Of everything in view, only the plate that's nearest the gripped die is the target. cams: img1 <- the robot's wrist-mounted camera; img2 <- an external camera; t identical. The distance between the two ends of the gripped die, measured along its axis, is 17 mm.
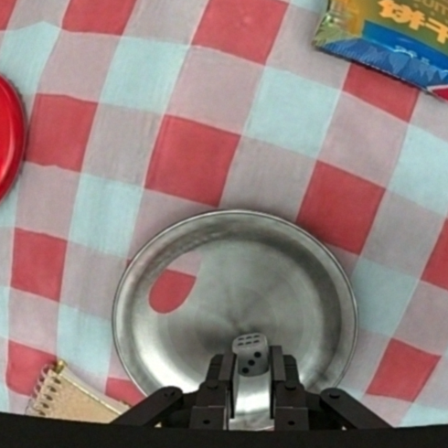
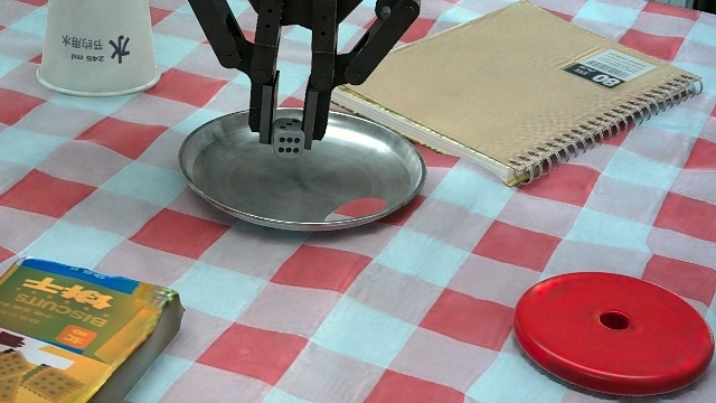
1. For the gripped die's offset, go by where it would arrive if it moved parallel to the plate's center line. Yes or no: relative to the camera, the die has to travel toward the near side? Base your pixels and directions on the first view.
Yes

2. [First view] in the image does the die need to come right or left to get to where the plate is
left

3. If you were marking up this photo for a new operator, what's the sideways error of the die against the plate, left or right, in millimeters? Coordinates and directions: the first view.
Right, 10 mm
